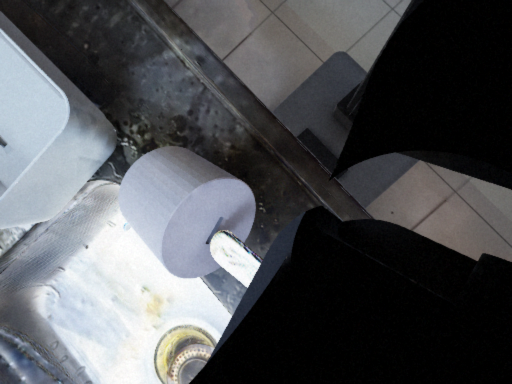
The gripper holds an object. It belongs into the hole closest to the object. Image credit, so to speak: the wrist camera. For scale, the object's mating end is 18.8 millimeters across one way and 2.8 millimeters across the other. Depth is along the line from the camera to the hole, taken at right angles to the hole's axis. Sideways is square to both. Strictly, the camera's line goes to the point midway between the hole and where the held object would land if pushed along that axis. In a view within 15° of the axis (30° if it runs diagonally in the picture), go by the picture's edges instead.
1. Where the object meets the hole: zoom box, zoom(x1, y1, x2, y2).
zoom(180, 200, 290, 310)
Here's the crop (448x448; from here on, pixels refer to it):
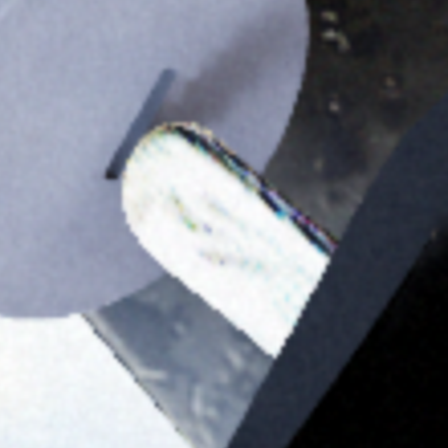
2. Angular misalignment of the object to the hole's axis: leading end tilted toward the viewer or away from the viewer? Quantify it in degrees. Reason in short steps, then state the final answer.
If it were straight, the object would be seen about 51° from end-on
It's seen about 45° from end-on
Its tail end leans 51 - 45 = 6° toward the viewer, so its leading end points away from the viewer
Final answer: Away, 6°
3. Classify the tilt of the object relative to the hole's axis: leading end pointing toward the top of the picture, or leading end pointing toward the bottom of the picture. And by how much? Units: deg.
0°
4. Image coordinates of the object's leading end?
(136, 153)
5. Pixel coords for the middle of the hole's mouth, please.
(140, 124)
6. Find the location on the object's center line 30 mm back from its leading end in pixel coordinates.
(259, 260)
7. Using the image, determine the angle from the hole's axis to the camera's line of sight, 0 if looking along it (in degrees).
50°
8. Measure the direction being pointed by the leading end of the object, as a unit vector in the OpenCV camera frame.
[-0.64, -0.35, 0.68]
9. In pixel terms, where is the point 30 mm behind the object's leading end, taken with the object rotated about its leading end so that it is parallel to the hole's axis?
(267, 267)
